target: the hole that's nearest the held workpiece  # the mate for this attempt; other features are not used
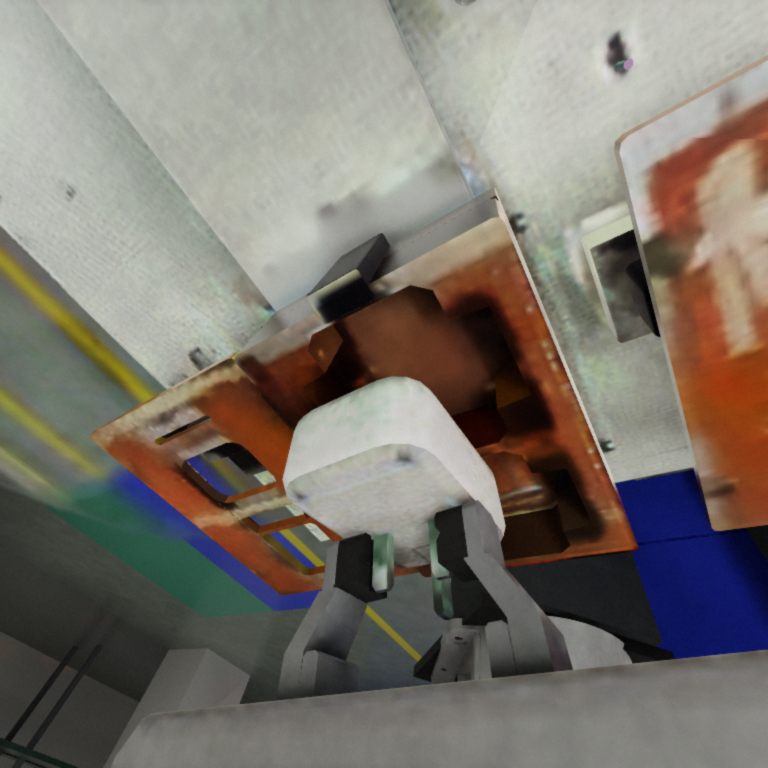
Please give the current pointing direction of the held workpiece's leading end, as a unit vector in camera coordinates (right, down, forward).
[0.01, -0.68, 0.73]
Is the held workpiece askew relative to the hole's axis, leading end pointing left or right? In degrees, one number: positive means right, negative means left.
-11
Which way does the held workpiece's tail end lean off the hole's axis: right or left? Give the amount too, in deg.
Right, 11°
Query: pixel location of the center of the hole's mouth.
(410, 391)
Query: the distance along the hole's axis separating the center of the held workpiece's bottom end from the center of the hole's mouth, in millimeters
26.9 mm
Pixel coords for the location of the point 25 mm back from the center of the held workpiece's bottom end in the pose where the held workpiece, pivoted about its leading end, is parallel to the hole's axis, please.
(389, 501)
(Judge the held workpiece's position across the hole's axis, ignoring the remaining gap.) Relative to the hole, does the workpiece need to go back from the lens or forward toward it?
Forward toward the lens, 9.6 mm.
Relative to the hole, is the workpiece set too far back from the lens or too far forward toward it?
Too far back from the lens, 9.6 mm.
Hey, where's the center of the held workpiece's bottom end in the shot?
(400, 450)
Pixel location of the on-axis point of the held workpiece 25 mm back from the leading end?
(401, 507)
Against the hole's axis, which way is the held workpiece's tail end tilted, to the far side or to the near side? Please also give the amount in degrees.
Far side, 6°
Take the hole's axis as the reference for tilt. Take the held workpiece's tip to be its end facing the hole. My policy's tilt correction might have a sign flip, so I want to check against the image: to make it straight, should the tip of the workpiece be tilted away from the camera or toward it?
The tip should be tilted away from the camera.
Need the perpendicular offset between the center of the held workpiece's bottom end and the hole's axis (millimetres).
9.7 mm
